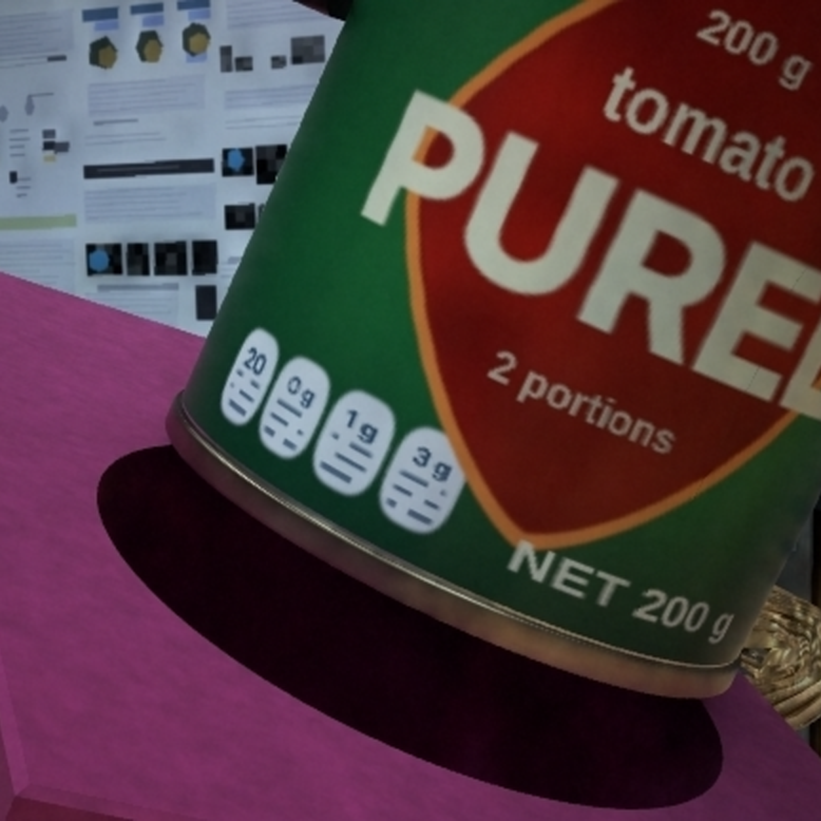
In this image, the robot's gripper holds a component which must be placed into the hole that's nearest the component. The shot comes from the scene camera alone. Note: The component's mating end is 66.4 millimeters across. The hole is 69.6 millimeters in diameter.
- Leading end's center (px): (446, 543)
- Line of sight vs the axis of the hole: 70°
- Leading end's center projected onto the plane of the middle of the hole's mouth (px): (429, 578)
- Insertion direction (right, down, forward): [-0.39, 0.88, 0.26]
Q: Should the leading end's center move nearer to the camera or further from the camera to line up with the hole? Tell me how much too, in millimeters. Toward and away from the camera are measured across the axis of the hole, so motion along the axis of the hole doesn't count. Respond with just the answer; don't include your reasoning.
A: Nearer, 10 mm
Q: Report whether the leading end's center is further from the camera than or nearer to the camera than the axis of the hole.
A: Further
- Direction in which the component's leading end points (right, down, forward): [-0.40, 0.90, 0.17]
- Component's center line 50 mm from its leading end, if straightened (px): (648, 116)
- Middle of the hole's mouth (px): (413, 605)
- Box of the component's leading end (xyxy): [163, 410, 728, 699]
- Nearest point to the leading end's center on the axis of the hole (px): (430, 569)
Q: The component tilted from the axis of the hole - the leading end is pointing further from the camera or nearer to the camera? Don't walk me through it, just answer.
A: Nearer
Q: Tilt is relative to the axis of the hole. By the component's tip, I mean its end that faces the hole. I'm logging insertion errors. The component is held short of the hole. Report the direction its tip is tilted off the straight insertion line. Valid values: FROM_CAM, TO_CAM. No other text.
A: TO_CAM
